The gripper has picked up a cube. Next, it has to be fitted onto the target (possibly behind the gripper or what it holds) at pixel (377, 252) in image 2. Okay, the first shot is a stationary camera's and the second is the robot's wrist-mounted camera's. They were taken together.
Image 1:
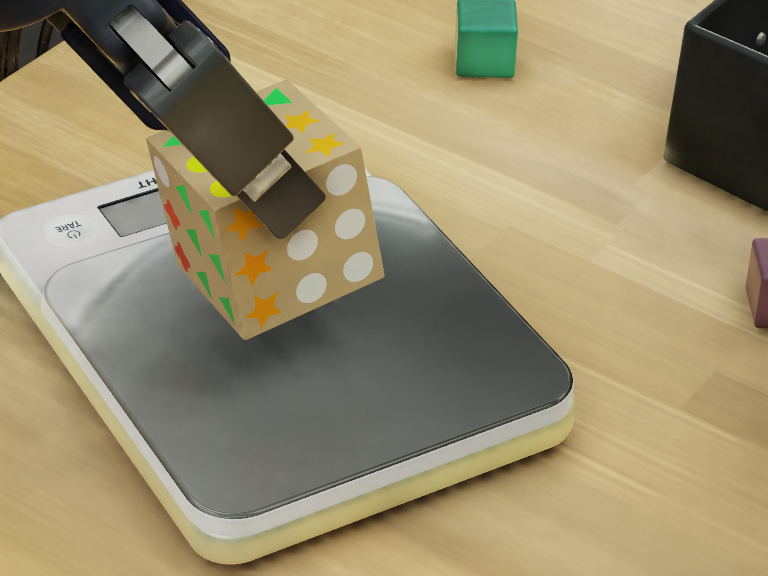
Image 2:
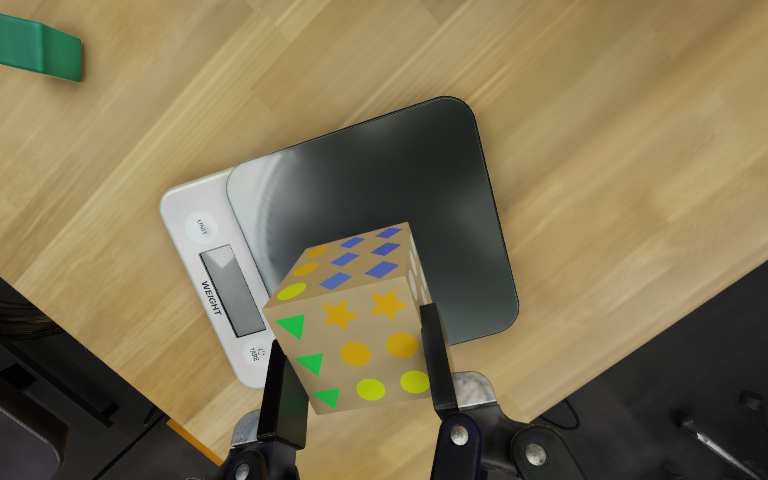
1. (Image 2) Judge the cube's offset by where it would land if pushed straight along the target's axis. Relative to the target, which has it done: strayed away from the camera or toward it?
away

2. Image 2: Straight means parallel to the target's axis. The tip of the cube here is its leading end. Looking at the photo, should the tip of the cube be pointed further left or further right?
It should be pointed further left.

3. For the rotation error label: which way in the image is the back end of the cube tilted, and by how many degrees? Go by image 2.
Left, 2.2°

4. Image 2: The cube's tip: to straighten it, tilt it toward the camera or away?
Away, by 9.8°.

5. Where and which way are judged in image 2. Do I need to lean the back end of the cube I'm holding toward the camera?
Yes.
